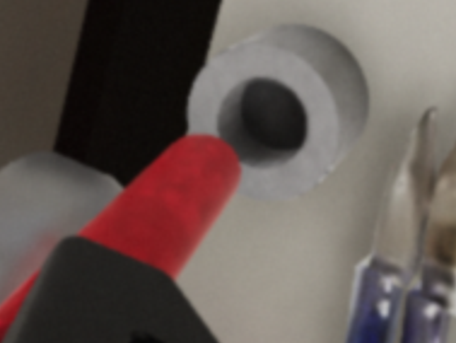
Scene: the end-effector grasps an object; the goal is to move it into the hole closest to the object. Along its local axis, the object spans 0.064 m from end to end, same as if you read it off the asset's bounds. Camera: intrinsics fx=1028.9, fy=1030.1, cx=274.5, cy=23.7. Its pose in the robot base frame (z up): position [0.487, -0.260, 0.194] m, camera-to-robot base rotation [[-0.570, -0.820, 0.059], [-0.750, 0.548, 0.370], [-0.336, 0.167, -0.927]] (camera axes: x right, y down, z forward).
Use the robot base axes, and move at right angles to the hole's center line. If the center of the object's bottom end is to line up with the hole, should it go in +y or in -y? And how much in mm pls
+y, 1.9 mm

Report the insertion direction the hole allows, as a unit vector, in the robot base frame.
[0.00, 0.00, -1.00]

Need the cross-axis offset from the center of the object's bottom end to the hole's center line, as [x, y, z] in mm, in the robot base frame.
[0.4, 1.9, 0.0]

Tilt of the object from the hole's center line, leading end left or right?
Left

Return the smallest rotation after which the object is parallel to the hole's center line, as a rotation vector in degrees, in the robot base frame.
[-2, 6, 0]

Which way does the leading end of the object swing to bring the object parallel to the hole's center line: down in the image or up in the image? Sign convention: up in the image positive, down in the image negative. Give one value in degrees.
-4

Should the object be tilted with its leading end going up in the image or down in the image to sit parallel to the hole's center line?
Down

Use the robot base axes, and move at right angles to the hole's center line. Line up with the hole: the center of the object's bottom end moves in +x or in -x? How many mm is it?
+x, 0.4 mm

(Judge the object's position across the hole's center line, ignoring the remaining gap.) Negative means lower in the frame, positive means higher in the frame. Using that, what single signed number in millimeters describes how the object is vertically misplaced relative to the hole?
+0.8 mm

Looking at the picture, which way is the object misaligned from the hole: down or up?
Up
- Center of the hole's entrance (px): [261, 123]
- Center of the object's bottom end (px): [201, 171]
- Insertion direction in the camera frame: [0.34, -0.17, 0.93]
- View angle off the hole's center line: 26°
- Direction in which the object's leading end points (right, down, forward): [0.25, -0.24, 0.94]
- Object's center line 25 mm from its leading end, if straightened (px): [127, 226]
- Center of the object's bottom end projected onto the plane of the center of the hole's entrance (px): [270, 120]
